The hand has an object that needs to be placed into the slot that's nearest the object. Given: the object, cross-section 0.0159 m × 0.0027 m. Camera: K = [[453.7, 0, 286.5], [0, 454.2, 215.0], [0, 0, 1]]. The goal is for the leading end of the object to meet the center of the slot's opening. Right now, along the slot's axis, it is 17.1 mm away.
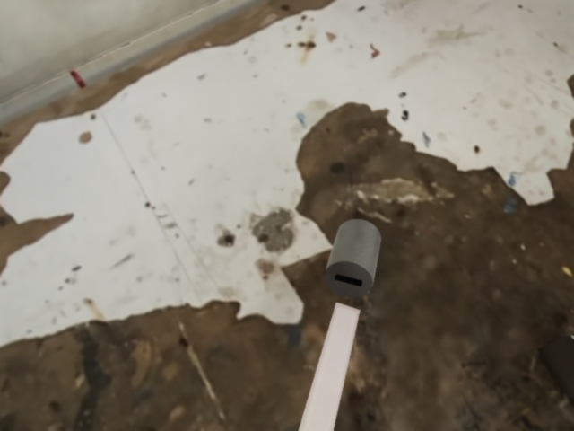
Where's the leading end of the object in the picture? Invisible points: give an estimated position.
x=347, y=307
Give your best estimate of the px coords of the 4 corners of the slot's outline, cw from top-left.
x=335, y=273, x=362, y=280, x=361, y=286, x=334, y=279
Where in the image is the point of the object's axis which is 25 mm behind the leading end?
x=340, y=335
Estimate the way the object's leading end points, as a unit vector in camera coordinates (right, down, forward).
[0.28, -0.50, 0.82]
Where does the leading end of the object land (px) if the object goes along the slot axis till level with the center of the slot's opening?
x=351, y=289
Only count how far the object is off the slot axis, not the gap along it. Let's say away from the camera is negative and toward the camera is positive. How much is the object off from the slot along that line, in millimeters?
-7.5 mm
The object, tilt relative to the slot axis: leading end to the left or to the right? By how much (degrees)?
1° right
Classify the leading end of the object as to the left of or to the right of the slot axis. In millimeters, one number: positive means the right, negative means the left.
+3.7
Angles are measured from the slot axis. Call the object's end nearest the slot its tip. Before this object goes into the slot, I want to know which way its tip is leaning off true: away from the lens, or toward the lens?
Away from the lens
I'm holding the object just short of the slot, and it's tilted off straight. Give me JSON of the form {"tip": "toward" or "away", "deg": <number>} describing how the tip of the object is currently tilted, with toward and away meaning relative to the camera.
{"tip": "away", "deg": 4}
